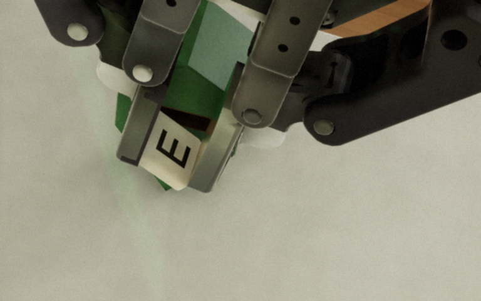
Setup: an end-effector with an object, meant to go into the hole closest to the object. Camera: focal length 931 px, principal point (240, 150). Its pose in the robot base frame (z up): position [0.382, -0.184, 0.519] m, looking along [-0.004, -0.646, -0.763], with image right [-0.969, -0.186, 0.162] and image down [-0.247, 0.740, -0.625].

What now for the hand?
Twist the object 32 deg anticlockwise, as seen from its rear end. Then guide it straight in.
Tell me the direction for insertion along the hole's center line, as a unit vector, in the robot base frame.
[0.00, -1.00, 0.00]
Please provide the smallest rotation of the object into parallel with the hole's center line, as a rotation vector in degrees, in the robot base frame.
[1, 0, 2]
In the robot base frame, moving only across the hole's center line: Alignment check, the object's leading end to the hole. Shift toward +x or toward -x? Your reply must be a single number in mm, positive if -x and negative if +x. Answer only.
0
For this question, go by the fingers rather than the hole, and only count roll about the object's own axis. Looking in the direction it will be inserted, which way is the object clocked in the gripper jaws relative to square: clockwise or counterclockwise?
Clockwise
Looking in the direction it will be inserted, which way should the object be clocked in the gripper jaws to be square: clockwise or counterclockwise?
Counterclockwise
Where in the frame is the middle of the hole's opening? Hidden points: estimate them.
(178, 117)
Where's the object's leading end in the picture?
(175, 126)
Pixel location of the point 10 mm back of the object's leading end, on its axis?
(166, 151)
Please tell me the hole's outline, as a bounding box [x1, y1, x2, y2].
[145, 102, 211, 132]
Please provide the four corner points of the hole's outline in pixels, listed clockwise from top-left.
(147, 102), (211, 119), (208, 132), (145, 116)
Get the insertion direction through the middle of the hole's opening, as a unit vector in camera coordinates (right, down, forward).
[0.19, -0.74, 0.65]
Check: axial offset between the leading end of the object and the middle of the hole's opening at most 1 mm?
no
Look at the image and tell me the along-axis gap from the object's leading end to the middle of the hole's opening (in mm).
4
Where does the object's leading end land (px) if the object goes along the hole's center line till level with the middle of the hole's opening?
(178, 117)
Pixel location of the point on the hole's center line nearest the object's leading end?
(175, 126)
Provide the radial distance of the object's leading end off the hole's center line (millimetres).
0
